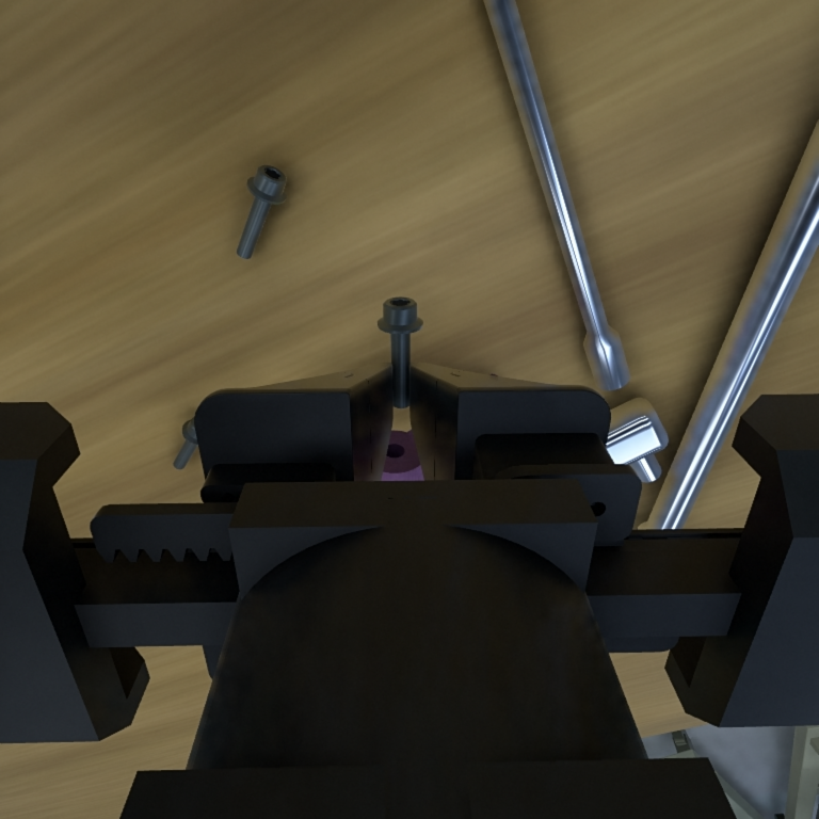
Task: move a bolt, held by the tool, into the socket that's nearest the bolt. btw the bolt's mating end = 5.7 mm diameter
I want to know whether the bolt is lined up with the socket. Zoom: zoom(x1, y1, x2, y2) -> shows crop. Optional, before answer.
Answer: zoom(310, 280, 530, 500)
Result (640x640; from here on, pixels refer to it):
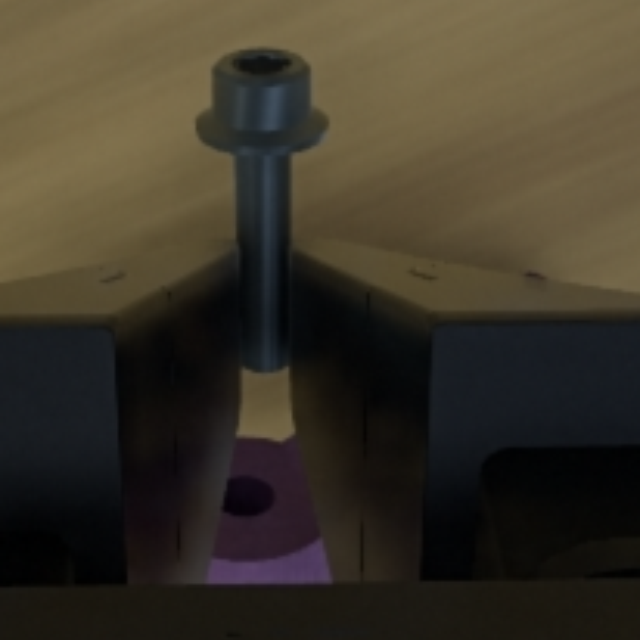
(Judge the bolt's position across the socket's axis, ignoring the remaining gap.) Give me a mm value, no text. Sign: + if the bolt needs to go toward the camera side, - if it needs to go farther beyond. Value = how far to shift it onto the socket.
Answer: -7
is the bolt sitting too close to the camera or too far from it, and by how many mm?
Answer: too close to the camera, 7 mm
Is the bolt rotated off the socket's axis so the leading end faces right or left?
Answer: right
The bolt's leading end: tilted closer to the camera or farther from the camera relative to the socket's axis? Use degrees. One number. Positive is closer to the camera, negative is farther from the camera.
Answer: +6.4
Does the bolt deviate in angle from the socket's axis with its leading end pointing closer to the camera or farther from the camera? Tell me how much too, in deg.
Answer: closer, 6.4 degrees
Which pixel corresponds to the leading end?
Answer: [265, 360]
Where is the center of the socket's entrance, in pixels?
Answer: [244, 496]
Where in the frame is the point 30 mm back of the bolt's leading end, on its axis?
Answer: [261, 92]
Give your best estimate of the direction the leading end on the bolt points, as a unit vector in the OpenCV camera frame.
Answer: [0.01, 0.86, 0.51]
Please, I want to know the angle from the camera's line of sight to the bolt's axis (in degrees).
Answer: 60.0 degrees
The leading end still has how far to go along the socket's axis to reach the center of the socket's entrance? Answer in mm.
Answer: 25 mm
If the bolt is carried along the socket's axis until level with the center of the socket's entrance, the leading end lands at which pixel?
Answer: [259, 536]
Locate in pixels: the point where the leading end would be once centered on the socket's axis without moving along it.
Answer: [248, 322]
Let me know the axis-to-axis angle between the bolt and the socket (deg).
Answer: 6.8 degrees
